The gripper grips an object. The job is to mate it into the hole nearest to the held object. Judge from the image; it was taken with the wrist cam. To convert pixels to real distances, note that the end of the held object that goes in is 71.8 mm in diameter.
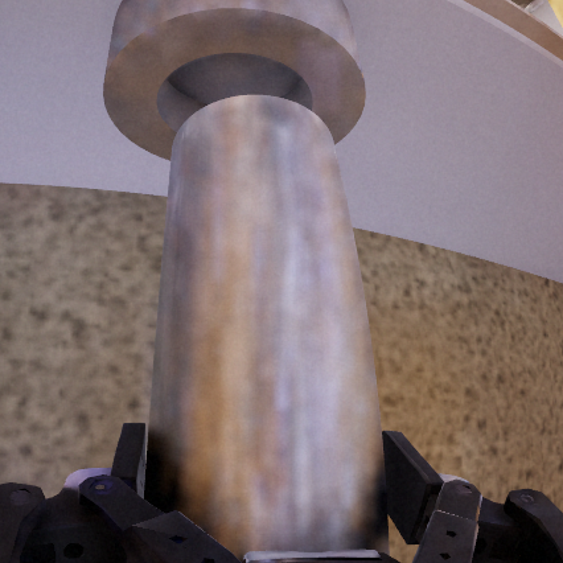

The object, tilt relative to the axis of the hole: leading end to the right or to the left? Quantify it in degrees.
1° left
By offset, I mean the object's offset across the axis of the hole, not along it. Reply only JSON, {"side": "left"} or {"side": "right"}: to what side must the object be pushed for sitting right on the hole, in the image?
{"side": "left"}
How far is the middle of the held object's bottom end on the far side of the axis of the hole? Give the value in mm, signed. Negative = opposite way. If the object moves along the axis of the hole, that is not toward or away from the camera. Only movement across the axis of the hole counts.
-6.7
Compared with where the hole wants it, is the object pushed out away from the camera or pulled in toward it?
Pulled in
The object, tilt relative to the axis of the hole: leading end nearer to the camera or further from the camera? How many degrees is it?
10° further
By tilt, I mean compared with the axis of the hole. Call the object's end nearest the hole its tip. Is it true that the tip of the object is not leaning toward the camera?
Yes
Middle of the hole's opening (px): (234, 105)
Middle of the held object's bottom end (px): (253, 154)
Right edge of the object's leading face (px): (333, 155)
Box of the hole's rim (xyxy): [156, 53, 312, 147]
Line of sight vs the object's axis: 46°
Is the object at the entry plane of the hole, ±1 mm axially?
No
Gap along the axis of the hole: 33.8 mm
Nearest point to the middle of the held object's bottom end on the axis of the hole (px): (235, 162)
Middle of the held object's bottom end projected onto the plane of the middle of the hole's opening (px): (251, 96)
